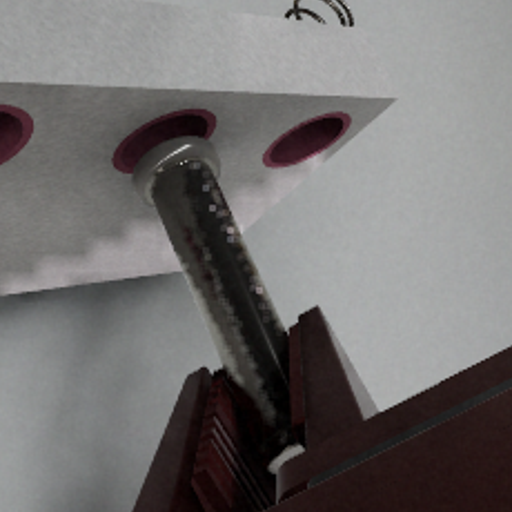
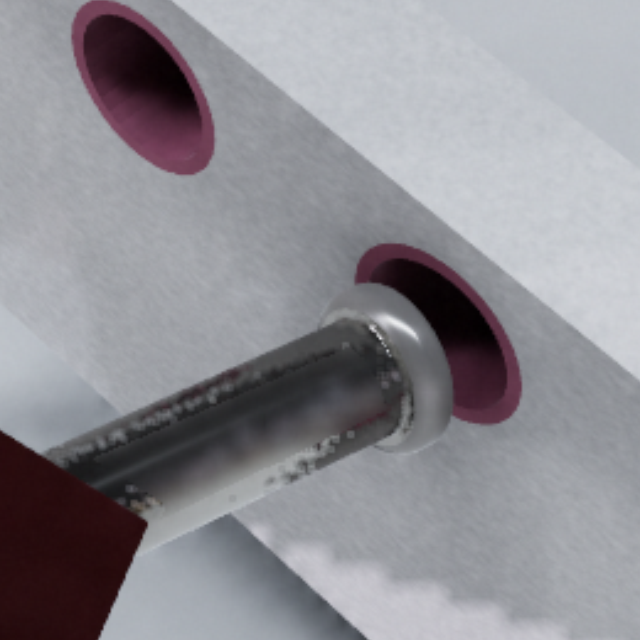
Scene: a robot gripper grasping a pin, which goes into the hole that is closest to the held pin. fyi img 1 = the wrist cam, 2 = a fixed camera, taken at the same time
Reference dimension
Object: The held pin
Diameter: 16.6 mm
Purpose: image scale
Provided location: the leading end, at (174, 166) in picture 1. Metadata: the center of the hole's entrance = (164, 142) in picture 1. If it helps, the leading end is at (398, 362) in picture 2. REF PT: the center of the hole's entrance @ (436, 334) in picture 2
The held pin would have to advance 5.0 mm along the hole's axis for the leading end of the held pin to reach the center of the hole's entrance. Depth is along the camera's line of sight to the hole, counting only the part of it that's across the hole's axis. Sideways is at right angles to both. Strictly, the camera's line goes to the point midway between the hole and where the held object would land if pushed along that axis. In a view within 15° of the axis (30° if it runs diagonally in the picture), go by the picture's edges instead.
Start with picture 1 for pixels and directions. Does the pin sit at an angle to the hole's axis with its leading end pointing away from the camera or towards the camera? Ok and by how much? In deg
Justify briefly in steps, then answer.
If it were straight, the pin would be seen about 67° from end-on
It's seen about 54° from end-on
Its back end leans 67 - 54 = 13° towards the camera, so its leading end points away from the camera
Answer: Away, 13°

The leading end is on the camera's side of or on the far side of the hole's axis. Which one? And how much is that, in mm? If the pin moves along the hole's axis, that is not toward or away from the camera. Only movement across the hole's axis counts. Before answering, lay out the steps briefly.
Picture 1: leading end at (174, 166), hole at (164, 142)
Picture 2: leading end at (398, 362), hole at (436, 334)
Let g be the gap along the axis, d the offset away from picture 1's camera, and s the offset to the right in picture 1
s ≈ -0.3 mm
In picture 1 it looks 4.5 mm out along the axis: 0.91 g + 0.42 d = 4.5
In picture 2 it looks -0.3 mm across the axis (down is positive): 0.91 d + 0.42 s = -0.3
Solving: g = 5.0 mm, d = -0.2 mm
Answer: Camera's side, 0.2 mm
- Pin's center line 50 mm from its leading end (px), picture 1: (278, 402)
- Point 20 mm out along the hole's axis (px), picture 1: (208, 237)
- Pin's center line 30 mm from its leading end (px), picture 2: (141, 480)
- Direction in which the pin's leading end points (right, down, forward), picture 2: [0.83, -0.34, 0.45]
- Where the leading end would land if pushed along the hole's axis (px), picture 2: (433, 333)
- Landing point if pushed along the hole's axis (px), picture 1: (163, 142)
